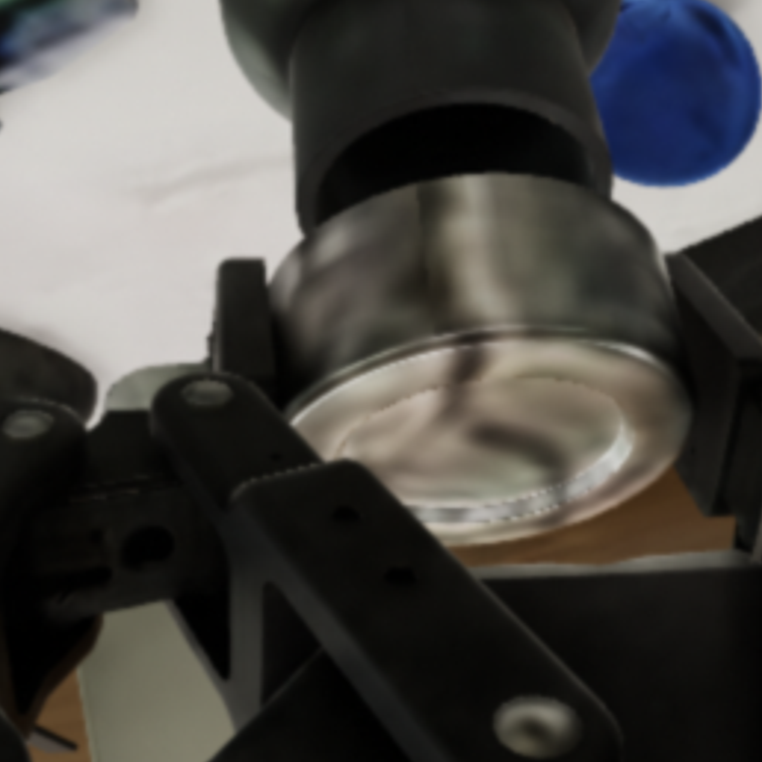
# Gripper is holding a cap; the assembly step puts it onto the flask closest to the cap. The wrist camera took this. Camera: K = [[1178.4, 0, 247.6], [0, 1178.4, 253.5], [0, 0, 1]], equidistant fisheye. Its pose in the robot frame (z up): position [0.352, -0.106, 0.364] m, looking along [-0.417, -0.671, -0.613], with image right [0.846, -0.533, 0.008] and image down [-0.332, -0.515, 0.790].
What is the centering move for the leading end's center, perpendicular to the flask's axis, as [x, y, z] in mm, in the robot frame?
[0.2, -2.4, 0.0]
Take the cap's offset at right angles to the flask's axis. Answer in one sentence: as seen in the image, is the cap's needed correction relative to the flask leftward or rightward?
Its needed correction is rightward.
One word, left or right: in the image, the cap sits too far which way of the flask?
left
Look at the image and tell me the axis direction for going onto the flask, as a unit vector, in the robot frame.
[0.00, 0.00, -1.00]
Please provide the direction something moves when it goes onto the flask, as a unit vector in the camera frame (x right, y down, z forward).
[-0.01, -0.79, 0.61]
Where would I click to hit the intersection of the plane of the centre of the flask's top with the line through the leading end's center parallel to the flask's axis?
(448, 195)
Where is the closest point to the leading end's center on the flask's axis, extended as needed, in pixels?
(473, 316)
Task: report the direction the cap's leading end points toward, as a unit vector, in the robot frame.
[-0.01, -0.01, -1.00]
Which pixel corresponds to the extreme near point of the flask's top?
(438, 90)
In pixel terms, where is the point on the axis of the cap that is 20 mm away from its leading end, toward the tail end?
(482, 435)
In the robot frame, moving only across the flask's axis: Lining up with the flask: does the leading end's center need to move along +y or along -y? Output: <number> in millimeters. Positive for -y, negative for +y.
2
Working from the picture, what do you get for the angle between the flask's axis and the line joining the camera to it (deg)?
51 degrees
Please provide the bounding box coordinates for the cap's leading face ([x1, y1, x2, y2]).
[260, 170, 664, 413]
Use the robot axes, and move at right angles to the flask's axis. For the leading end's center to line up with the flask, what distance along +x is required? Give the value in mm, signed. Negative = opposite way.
0
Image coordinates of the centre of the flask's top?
(456, 204)
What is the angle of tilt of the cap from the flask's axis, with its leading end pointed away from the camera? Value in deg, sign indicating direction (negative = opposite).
1
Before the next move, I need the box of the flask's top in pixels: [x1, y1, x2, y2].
[295, 88, 614, 298]
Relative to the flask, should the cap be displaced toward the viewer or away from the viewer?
Away from the viewer
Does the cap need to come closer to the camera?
No.
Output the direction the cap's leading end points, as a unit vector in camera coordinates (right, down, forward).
[-0.01, -0.78, 0.62]
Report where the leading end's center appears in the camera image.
(464, 308)
